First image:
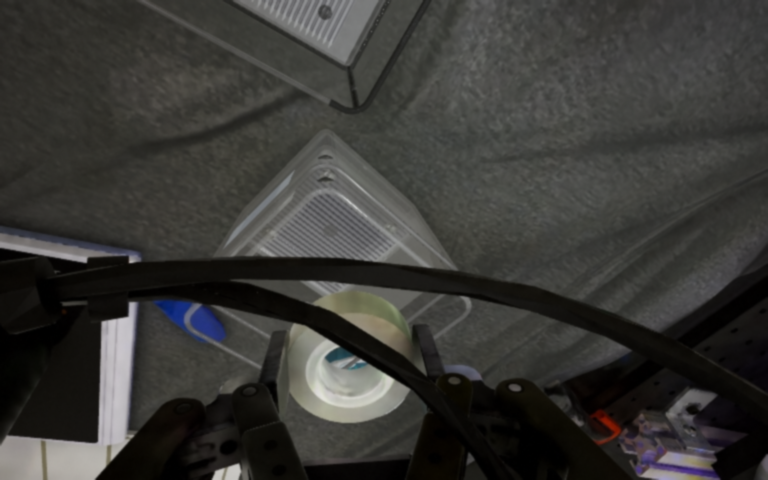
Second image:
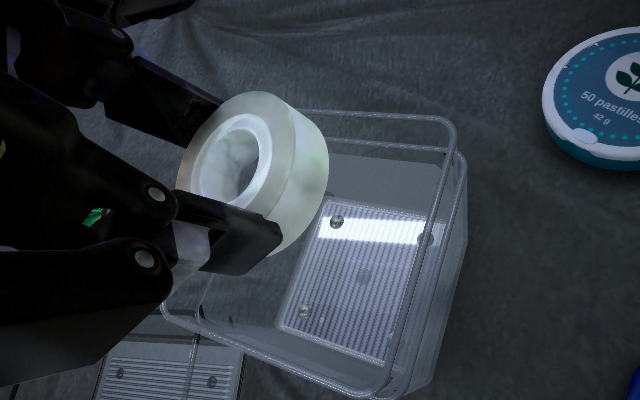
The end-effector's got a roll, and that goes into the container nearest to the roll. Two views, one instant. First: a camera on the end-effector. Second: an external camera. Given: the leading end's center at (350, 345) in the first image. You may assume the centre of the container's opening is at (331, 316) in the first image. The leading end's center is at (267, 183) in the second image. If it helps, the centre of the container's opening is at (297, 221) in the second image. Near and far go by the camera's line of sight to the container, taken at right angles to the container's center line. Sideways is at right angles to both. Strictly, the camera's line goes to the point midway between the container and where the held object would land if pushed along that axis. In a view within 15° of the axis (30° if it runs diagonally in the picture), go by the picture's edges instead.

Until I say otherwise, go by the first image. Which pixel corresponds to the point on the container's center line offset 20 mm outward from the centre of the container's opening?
(332, 347)
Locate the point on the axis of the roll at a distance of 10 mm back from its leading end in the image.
(351, 358)
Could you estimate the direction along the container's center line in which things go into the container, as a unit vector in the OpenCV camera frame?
[-0.10, -0.56, 0.82]
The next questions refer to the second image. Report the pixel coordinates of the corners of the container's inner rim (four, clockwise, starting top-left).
(248, 108), (455, 120), (374, 399), (157, 310)
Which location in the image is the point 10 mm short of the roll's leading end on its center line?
(247, 174)
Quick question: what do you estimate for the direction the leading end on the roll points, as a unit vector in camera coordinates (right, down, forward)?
[0.58, 0.29, 0.76]
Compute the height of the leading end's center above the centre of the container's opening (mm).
18.5
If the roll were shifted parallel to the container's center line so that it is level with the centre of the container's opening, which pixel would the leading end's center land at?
(291, 205)
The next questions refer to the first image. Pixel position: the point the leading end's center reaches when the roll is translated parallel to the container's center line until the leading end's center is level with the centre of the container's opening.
(348, 316)
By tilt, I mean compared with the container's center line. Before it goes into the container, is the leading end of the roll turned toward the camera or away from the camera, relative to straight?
away
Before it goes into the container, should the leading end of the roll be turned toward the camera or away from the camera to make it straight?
toward
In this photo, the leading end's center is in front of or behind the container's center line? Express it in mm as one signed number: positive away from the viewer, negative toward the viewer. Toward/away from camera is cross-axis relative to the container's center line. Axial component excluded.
0.6
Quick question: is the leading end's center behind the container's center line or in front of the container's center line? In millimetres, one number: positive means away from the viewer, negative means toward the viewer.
0.6
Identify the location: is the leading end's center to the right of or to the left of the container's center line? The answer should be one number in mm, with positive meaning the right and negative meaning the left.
7.9
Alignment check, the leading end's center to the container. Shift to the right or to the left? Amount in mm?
7.9 mm left
